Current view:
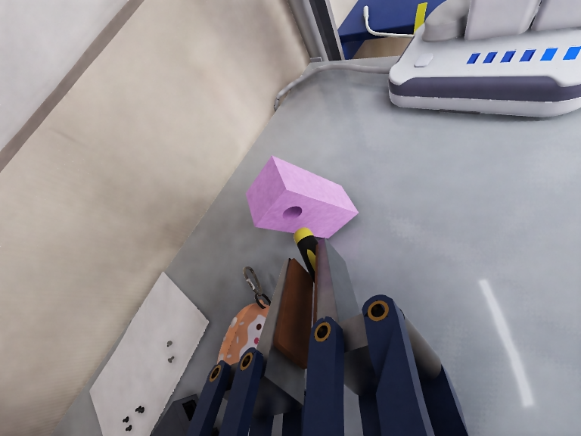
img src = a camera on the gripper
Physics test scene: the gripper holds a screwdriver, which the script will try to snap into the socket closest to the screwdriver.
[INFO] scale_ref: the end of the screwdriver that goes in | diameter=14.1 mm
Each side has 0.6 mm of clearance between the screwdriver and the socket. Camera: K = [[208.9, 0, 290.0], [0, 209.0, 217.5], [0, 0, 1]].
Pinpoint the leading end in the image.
(299, 230)

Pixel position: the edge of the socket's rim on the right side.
(302, 209)

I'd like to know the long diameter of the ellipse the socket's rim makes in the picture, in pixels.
21 px

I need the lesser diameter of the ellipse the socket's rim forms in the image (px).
12 px

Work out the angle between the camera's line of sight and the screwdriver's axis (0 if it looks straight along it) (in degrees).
63°

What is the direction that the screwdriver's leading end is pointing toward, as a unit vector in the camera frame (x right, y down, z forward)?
[-0.42, -0.74, 0.52]

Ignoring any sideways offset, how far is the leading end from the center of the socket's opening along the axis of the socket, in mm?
14.2 mm

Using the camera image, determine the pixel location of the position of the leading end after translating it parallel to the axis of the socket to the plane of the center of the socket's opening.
(293, 215)

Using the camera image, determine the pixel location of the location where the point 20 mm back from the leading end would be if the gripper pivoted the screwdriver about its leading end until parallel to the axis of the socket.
(310, 255)

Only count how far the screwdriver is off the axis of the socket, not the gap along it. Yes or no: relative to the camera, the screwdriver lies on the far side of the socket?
Yes

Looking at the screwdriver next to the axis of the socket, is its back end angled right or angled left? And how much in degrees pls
Right, 6°

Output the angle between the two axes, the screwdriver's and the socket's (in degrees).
7°
